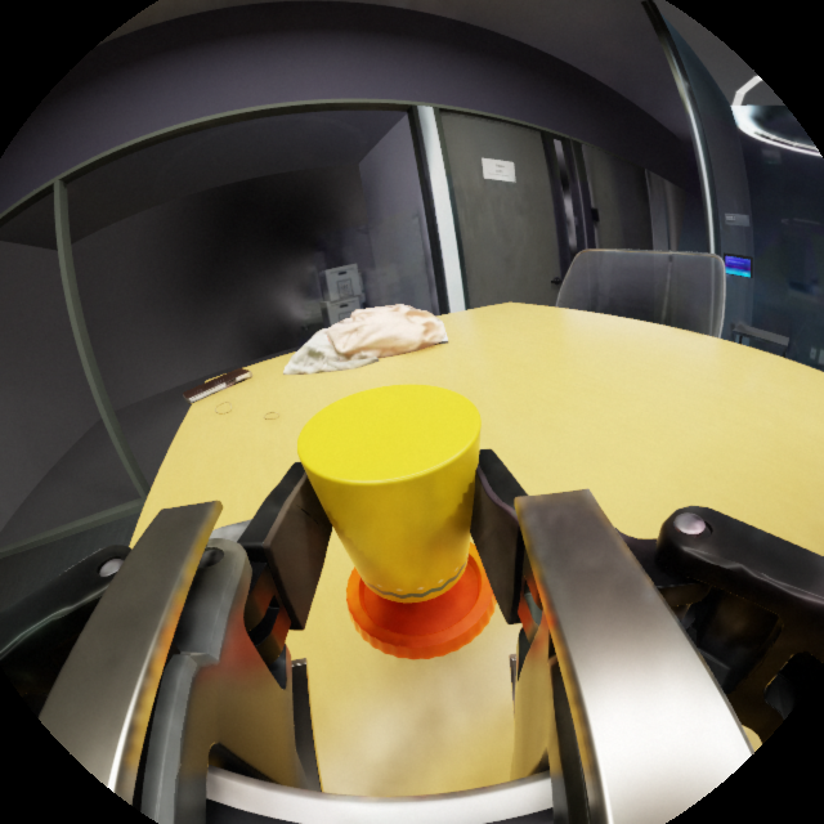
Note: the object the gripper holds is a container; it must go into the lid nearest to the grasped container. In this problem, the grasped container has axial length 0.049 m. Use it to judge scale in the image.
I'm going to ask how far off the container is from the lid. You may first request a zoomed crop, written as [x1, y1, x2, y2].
[210, 330, 610, 730]
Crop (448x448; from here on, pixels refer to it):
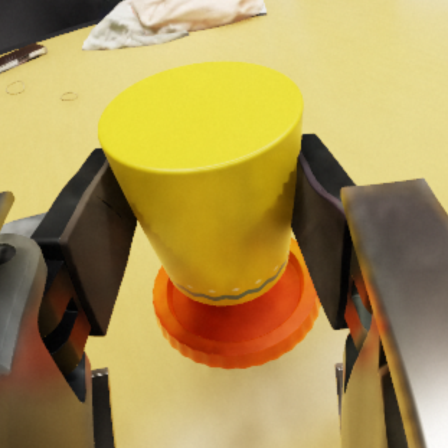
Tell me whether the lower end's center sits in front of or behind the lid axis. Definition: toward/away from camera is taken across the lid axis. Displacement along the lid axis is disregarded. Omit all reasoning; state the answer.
behind
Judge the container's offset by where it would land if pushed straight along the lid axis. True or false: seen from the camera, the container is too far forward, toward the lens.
False
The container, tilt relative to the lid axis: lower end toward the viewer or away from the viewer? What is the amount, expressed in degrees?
4 degrees away
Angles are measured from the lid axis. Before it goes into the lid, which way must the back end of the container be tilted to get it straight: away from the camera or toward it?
The back end must be tilted 4° away from the camera.
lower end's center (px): (226, 253)
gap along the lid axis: 7.8 mm
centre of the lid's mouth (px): (233, 282)
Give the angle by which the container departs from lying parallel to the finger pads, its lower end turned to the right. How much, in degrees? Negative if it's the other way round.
3
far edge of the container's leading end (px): (216, 211)
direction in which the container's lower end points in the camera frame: [0.12, 0.88, 0.47]
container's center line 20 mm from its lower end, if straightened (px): (214, 202)
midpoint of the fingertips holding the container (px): (209, 179)
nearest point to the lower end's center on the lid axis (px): (229, 265)
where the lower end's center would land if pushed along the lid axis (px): (230, 270)
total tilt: 4 degrees
